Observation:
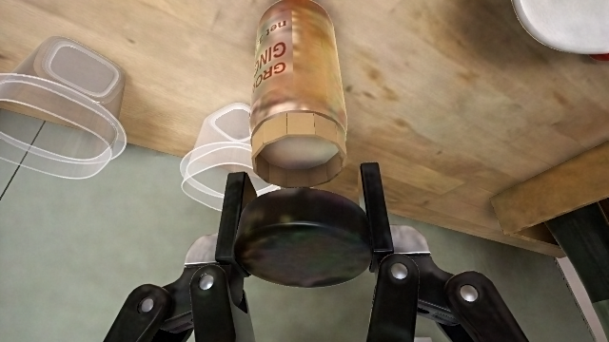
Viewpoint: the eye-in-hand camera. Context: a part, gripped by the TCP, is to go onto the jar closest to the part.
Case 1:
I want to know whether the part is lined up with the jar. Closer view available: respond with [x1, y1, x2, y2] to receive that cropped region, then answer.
[160, 80, 380, 300]
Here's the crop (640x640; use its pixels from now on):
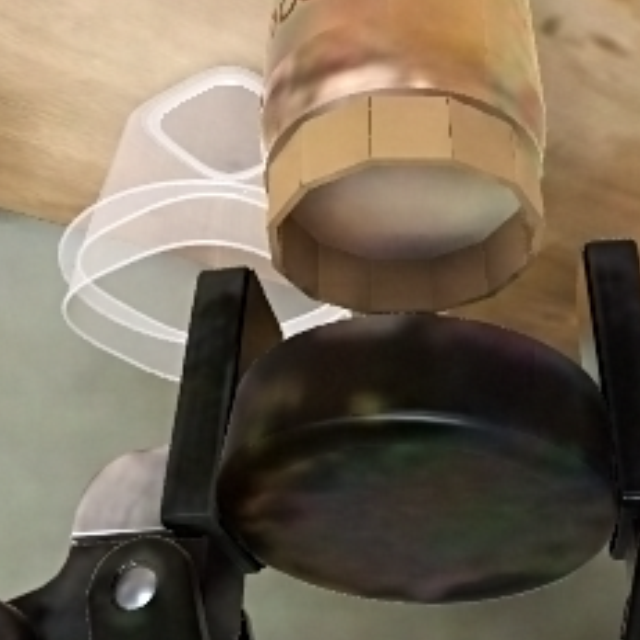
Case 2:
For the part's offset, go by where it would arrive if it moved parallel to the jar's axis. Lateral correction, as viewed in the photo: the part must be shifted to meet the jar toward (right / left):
Left
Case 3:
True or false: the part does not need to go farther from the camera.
False
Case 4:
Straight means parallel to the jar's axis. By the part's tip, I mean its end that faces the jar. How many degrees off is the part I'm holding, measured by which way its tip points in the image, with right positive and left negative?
5°
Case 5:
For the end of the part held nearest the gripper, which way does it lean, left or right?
left
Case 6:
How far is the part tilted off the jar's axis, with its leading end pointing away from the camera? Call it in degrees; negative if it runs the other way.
7
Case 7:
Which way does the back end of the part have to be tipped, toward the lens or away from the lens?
Away from the lens
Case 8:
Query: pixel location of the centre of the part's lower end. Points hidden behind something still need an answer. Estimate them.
(421, 422)
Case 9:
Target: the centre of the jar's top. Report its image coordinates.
(407, 245)
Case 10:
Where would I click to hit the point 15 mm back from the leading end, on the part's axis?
(416, 531)
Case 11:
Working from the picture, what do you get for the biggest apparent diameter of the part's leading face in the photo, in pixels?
375 px
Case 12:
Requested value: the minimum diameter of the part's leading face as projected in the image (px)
194 px
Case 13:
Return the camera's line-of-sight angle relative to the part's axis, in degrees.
59 degrees
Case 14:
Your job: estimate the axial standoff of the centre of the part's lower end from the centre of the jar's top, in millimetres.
31.0 mm
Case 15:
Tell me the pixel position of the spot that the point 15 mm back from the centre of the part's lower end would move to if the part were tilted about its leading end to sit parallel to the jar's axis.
(427, 537)
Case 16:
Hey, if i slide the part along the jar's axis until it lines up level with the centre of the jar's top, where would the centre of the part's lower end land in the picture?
(411, 230)
